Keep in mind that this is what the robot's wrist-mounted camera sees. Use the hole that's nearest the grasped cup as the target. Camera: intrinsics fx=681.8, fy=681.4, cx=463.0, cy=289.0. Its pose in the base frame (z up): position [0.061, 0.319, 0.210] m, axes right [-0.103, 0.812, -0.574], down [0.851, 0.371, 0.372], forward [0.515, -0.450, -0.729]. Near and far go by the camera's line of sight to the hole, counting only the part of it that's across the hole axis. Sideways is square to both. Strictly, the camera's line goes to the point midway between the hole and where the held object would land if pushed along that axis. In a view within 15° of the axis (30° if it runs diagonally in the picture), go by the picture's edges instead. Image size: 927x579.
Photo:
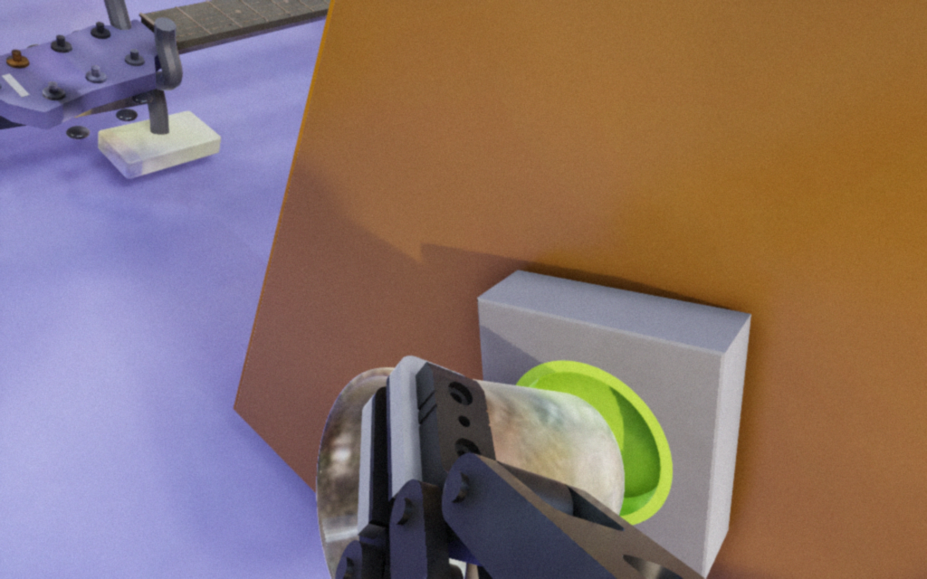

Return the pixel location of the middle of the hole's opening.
(584, 446)
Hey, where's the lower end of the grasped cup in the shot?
(566, 469)
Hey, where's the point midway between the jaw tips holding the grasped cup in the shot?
(421, 412)
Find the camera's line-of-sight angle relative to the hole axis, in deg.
44
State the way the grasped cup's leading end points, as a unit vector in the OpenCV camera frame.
[0.75, 0.01, 0.66]
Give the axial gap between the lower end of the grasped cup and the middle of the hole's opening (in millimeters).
15.4
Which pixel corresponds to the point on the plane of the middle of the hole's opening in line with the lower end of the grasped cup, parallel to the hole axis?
(586, 445)
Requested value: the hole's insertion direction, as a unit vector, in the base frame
[0.00, 0.00, -1.00]
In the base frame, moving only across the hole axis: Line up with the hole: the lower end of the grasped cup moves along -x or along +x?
+x
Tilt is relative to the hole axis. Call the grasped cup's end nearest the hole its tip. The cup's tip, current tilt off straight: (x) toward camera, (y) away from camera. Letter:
y
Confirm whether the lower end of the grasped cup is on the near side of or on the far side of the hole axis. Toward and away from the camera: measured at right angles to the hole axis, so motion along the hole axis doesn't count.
near side
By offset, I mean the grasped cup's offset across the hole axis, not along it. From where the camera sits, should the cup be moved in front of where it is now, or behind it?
behind
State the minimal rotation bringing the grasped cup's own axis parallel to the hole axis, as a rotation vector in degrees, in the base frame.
[-19, 16, 0]
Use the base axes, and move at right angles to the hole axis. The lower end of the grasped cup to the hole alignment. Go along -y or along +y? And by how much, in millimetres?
0.8 mm -y
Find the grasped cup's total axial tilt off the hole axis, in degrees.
25
